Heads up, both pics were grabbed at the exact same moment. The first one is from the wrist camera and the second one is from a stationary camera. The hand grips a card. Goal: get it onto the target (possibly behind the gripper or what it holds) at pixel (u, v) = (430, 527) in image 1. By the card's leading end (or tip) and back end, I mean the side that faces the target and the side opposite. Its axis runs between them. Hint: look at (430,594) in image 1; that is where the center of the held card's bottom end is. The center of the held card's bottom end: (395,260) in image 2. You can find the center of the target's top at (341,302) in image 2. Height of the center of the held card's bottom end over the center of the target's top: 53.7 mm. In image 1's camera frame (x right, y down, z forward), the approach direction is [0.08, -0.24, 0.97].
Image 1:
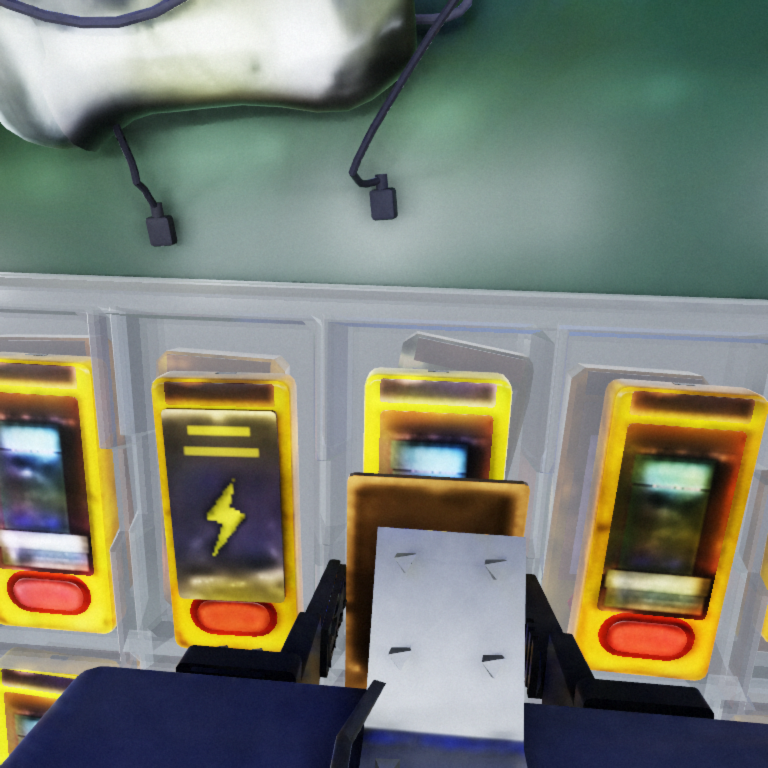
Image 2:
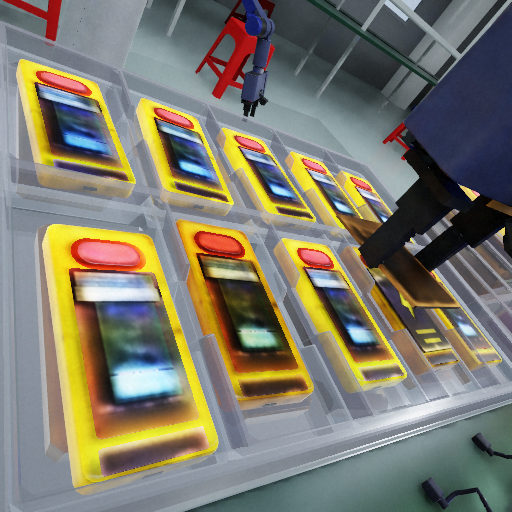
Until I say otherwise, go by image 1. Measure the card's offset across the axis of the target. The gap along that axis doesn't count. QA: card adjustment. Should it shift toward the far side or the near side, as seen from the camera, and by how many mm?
Far side, 4.2 mm
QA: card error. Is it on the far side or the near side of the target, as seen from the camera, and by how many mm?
Near side, 4.2 mm
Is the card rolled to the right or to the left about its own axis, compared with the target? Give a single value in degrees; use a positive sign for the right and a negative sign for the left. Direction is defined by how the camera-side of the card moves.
1
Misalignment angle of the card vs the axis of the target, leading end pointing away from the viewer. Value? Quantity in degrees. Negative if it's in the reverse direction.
-6
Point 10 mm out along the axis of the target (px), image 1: (430,539)
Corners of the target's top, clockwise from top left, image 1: (364,373), (513,380), (489,663), (358,653)
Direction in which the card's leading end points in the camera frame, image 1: [0.05, -0.34, 0.94]
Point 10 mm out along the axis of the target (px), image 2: (350,294)
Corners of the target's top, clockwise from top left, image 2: (280,236), (328,244), (410,376), (360,384)
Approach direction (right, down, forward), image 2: [-0.52, 0.66, 0.55]
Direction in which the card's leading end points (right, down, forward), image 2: [-0.46, 0.73, 0.50]
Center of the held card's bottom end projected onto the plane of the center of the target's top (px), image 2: (344,306)
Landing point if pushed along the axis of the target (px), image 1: (429,517)
